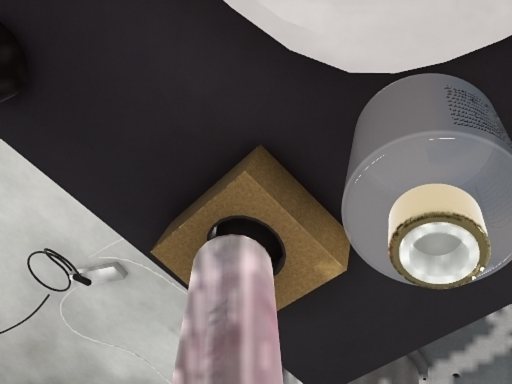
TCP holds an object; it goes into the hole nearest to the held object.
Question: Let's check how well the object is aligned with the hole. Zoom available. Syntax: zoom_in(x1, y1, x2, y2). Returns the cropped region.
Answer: zoom_in(80, 144, 320, 384)
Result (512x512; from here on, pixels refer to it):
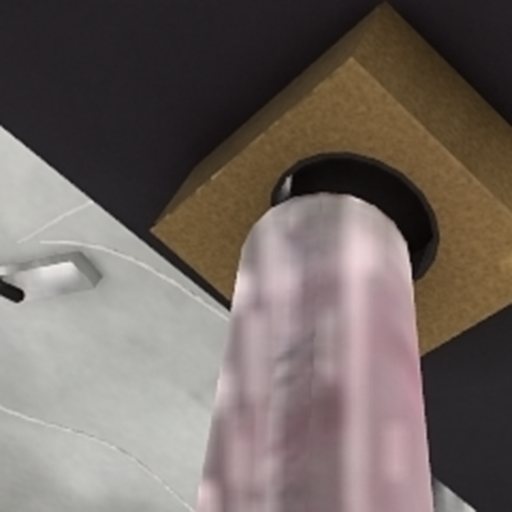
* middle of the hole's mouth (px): [353, 226]
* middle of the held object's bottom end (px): [325, 267]
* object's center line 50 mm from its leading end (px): [319, 410]
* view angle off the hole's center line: 41°
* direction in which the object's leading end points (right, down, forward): [-0.02, -0.40, 0.92]
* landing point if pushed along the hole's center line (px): [345, 223]
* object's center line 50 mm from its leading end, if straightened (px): [252, 427]

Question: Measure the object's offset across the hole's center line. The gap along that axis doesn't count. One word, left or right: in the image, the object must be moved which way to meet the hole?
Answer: right

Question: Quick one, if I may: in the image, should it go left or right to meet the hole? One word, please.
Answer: right

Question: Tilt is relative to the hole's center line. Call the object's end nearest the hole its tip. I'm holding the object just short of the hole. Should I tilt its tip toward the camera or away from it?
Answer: Toward the camera.

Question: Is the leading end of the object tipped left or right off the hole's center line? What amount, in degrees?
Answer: left, 12°
